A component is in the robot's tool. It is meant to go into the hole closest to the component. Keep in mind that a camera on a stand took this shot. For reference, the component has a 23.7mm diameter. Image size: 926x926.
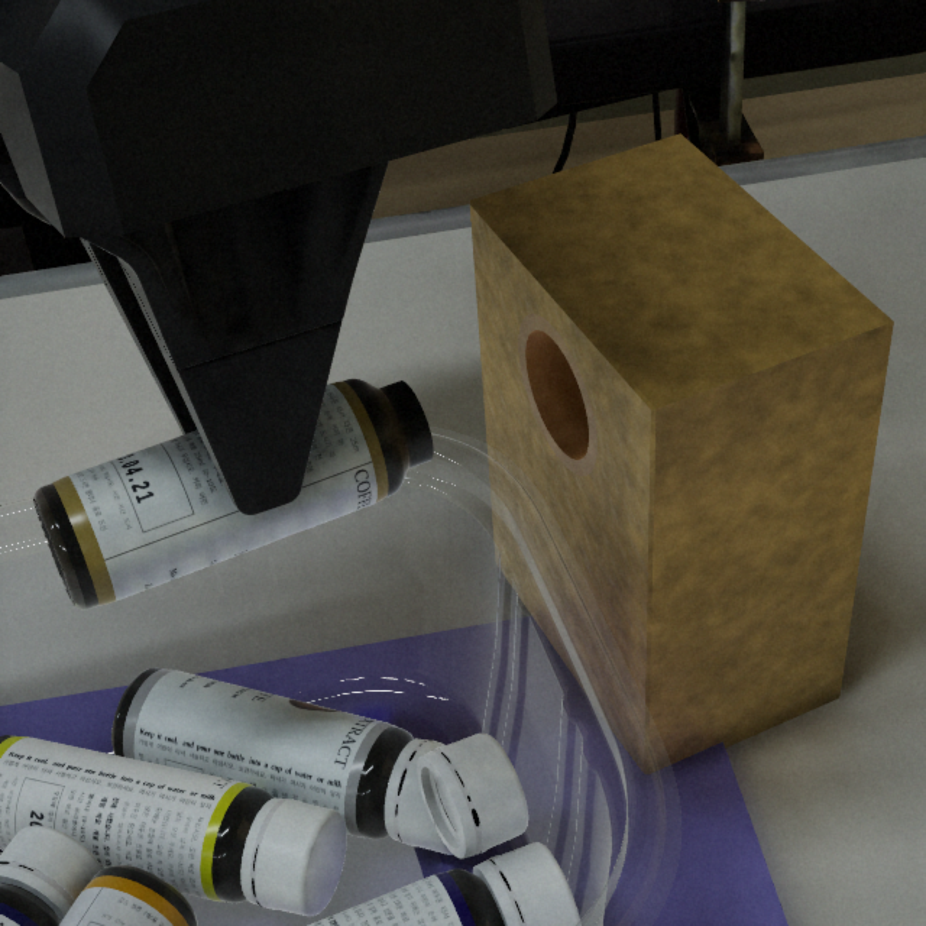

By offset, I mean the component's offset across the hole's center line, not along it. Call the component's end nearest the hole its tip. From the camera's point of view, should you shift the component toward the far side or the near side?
The far side

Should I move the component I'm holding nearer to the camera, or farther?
I should move it farther.

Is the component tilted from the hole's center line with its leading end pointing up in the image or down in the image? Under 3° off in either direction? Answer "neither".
neither
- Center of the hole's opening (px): (556, 395)
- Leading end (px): (415, 420)
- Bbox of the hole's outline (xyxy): [525, 330, 589, 459]
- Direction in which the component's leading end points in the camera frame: [0.90, -0.34, 0.28]
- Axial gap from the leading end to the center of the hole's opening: 29.8 mm
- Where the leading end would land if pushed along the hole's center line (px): (556, 370)
